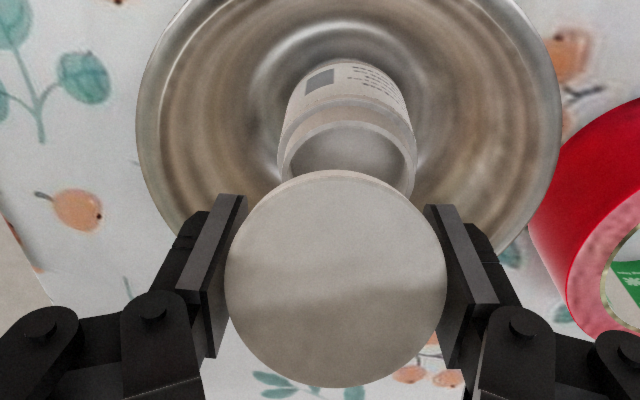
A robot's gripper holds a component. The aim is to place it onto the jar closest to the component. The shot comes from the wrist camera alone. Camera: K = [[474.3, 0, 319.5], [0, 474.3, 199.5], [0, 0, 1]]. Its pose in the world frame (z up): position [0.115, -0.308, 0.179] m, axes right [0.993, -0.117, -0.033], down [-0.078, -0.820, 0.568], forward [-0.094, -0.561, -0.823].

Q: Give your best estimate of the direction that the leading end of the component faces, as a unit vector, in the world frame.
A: [-0.08, -0.41, -0.91]
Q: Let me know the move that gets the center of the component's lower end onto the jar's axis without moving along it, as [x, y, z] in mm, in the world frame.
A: [4.0, 0.2, 0.0]
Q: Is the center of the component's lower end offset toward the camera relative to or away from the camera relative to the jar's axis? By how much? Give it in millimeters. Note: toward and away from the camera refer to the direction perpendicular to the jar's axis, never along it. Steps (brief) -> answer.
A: Leading end at (334, 270), jar at (347, 181)
Gap along the axis ≈ 40.6 mm
Pushed straight on, it lands at (335, 183)
Its miss has a component of 1.4 px away from the camera
Scale that way ≈ 2.62 px/mm
Offset = 1.4 / 2.62 = 0.5 mm
=> away, 0.5 mm
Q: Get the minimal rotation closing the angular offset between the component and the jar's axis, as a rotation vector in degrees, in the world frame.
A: [24, -5, 0]
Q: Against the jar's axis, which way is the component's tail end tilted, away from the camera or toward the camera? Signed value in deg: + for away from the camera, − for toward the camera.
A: -24
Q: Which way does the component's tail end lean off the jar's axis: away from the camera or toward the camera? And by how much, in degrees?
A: toward, 24°
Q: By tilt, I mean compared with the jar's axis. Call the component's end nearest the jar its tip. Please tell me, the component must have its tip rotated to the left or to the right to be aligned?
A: To the right.
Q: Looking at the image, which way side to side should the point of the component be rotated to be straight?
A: Right
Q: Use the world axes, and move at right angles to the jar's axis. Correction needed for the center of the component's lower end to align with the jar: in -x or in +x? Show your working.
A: Move right ≈ 4.0 mm, along [1.00, -0.09, 0.00]
Move away from the camera ≈ -0.5 mm, along [-0.09, -1.00, 0.00]
x: 4.0 × 1.0 + -0.5 × -0.09 = 4.0 mm
=> +x
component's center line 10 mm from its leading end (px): (335, 284)
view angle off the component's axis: 19°
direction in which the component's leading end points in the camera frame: [0.00, -0.18, 0.98]
